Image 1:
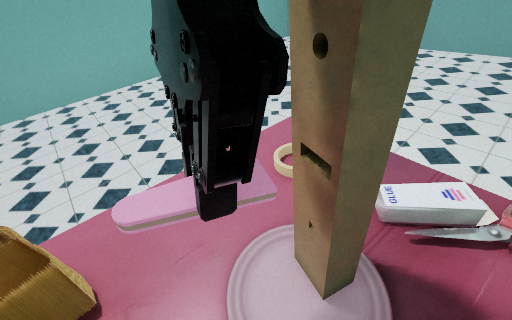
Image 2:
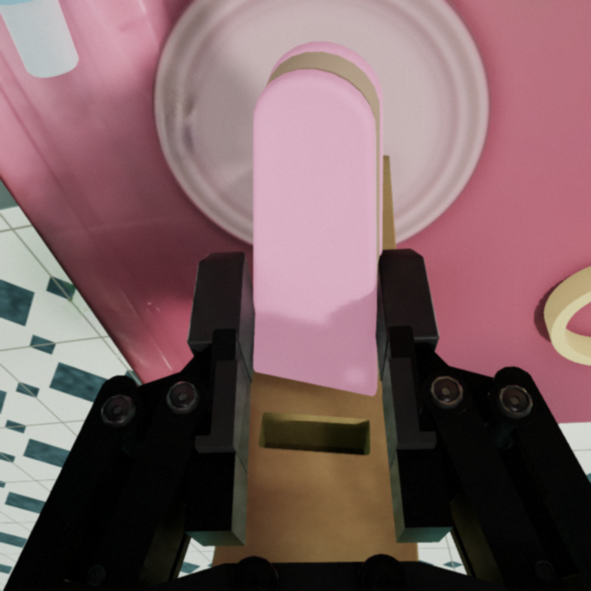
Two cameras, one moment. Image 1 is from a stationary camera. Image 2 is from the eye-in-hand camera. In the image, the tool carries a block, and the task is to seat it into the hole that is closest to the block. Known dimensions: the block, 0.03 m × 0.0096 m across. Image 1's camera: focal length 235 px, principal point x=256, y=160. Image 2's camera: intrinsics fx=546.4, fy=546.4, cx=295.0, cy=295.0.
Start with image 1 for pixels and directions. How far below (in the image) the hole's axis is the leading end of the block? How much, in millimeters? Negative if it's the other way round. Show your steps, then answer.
Leading end at x=265, y=176, hole at x=314, y=160
Gap along the axis ≈ 35.9 mm
Pushed straight in, it lands at x=314, y=156
Its miss has a component of 3.5 px toward the top of the picture
Scale that way ≈ 1.55 px/mm
Offset = 3.5 / 1.55 = 2.3 mm
Answer: -2.3

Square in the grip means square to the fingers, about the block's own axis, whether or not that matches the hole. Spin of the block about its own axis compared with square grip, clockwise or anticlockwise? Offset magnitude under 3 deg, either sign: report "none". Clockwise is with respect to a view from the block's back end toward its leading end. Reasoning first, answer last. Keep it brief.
Across its leading end, its midline runs from x=254, y=160 to x=276, y=194
Square in the fingers, that would run from x=254, y=164 to x=277, y=189
So it's rolled about 14° clockwise
Answer: Clockwise

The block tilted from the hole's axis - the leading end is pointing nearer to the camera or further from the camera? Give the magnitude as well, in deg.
Further, 6 deg

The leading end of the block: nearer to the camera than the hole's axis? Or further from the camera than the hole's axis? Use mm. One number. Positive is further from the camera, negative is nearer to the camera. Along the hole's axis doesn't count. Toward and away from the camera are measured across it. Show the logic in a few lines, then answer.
Image 1: leading end at x=265, y=176, hole at x=314, y=160
Image 2: leading end at x=317, y=368, hole at x=314, y=433
Let g be the gap along the axis, d the offset away from image 1's camera, and s the offset downward in image 1
s ≈ -2.2 mm
In image 1 it looks 30.2 mm out along the axis: 0.87 g + 0.49 d = 30.2
In image 2 it looks -0.2 mm across the axis (right is positive): 0.73 d - 0.68 s = -0.2
Solving: g = 36.0 mm, d = -2.3 mm
Answer: -2.3

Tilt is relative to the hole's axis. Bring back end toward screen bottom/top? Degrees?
Toward screen bottom, 6°

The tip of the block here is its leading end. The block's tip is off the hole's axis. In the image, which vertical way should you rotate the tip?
Up

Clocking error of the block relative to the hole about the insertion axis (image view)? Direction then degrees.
CW 9 deg

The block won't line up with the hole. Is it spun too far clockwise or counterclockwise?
It's spun 9° too far clockwise.
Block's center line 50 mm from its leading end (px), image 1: x=179, y=199
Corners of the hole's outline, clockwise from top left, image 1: x=300, y=141, x=331, y=166, x=330, y=181, x=300, y=155
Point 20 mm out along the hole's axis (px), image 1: x=288, y=171
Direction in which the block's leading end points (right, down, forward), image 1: [0.90, -0.22, 0.36]
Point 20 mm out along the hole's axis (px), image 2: x=316, y=394
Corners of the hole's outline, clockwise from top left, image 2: x=263, y=411, x=369, y=419, x=370, y=455, x=258, y=447
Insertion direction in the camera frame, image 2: [0.00, 0.70, 0.71]
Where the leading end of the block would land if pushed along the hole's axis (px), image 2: x=313, y=442

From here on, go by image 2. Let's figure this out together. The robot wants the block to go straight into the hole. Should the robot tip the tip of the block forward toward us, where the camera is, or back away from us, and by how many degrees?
Forward toward us, 8 degrees.

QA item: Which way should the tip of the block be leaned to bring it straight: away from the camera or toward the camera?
The tip should be leaned 8° toward the camera.

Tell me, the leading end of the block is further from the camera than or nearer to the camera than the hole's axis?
Nearer

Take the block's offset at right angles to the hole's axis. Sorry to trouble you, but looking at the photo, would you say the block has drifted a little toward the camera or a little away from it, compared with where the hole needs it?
toward
